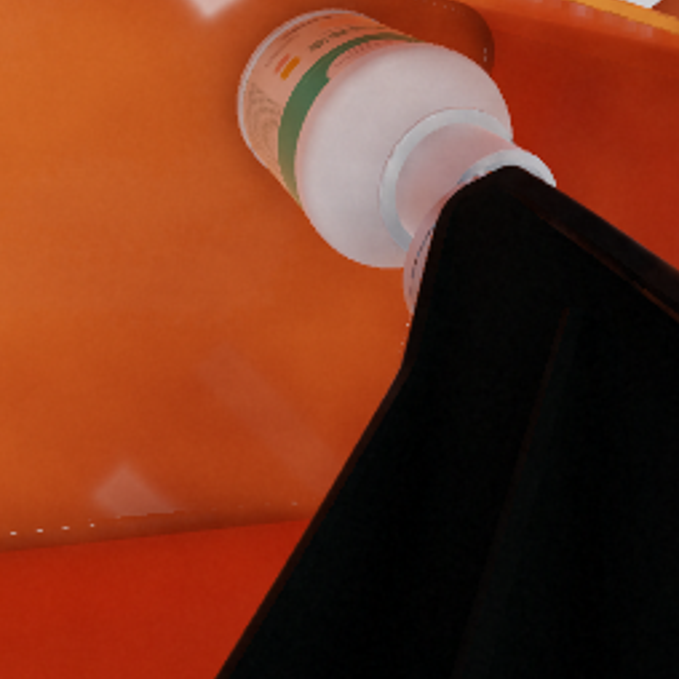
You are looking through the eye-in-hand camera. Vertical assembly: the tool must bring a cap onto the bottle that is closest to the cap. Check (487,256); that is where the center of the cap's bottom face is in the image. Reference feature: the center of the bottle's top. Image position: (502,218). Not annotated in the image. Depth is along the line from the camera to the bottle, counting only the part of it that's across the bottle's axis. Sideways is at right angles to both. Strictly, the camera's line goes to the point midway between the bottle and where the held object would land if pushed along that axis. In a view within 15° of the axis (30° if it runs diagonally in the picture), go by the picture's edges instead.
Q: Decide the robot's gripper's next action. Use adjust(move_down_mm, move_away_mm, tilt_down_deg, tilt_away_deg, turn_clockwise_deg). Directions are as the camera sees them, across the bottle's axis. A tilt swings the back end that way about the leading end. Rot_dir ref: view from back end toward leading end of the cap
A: adjust(-5.9, 2.1, -5, -1, 0)
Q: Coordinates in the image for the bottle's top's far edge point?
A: (544,252)
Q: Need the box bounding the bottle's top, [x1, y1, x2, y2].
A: [439, 150, 559, 286]
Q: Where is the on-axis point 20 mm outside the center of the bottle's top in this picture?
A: (569,266)
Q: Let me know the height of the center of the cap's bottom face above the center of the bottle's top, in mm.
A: 5 mm
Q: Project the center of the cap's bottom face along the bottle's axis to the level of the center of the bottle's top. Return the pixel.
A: (472,243)
